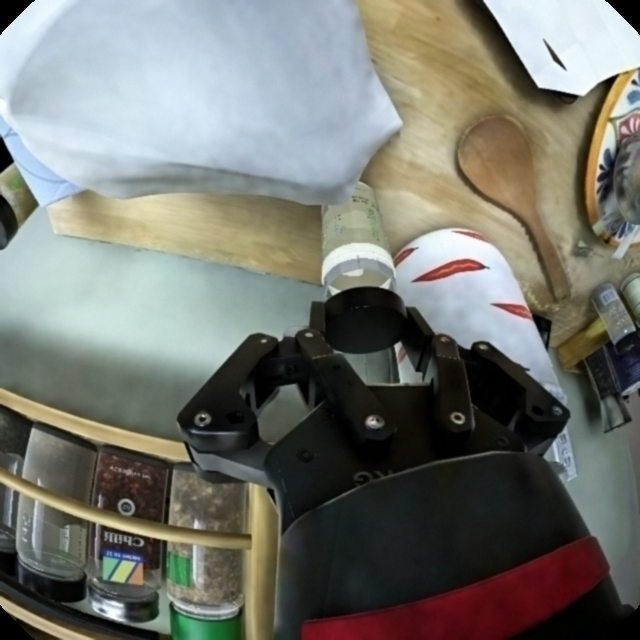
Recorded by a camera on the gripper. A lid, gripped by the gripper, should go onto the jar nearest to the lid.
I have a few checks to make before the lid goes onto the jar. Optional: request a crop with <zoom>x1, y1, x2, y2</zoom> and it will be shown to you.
<zoom>280, 210, 440, 370</zoom>
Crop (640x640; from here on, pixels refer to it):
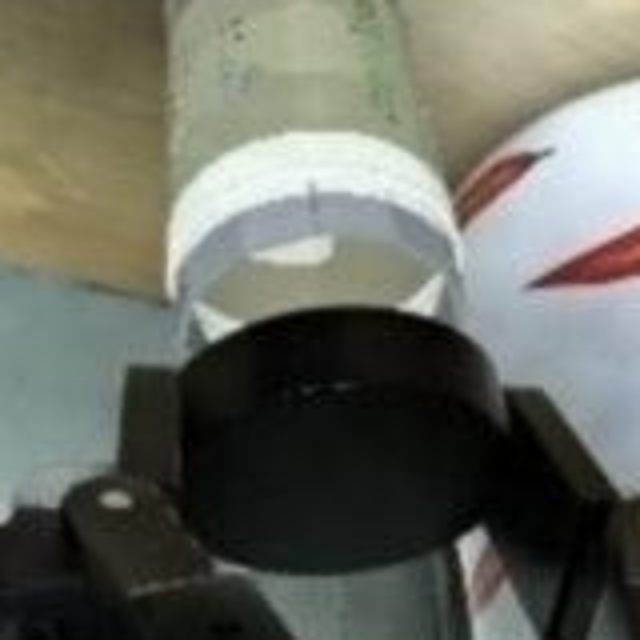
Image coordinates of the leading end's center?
[330, 418]
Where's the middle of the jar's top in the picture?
[322, 333]
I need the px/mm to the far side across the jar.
4.2
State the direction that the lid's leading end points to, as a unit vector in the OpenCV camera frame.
[-0.01, -0.82, 0.57]
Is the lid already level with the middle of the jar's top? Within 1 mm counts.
No
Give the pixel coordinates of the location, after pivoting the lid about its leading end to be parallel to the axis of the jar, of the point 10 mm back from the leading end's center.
[336, 475]
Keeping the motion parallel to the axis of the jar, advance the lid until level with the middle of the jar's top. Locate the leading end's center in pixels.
[321, 341]
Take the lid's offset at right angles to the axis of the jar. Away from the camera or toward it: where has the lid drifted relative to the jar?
Away from it
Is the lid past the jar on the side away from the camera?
Yes
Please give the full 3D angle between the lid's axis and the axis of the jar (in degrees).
1
